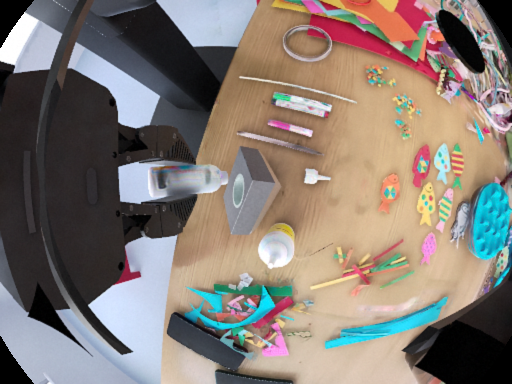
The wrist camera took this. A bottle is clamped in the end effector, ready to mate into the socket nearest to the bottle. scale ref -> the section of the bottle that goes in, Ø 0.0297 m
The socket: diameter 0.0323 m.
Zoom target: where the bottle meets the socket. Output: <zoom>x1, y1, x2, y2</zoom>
<zoom>120, 100, 290, 270</zoom>
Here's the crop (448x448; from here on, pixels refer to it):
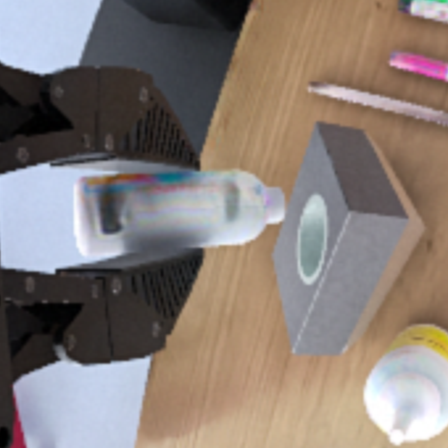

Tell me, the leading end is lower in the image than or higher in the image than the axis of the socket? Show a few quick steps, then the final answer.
Leading end at (277,204), socket at (311,239)
Gap along the axis ≈ 12.7 mm
Pushed straight in, it lands at (305,208)
Its miss has a component of 30.3 px toward the top of the picture
Scale that way ≈ 2.31 px/mm
Offset = 30.3 / 2.31 = 13.1 mm
Answer: higher

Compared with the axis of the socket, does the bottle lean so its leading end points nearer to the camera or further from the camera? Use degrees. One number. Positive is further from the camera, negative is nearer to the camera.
11

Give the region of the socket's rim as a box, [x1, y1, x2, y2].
[299, 201, 324, 277]

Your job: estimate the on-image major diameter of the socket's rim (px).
77 px

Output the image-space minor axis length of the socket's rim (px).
24 px

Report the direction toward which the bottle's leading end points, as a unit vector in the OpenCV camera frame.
[0.83, -0.08, 0.56]

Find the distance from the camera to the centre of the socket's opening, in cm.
22.5 cm
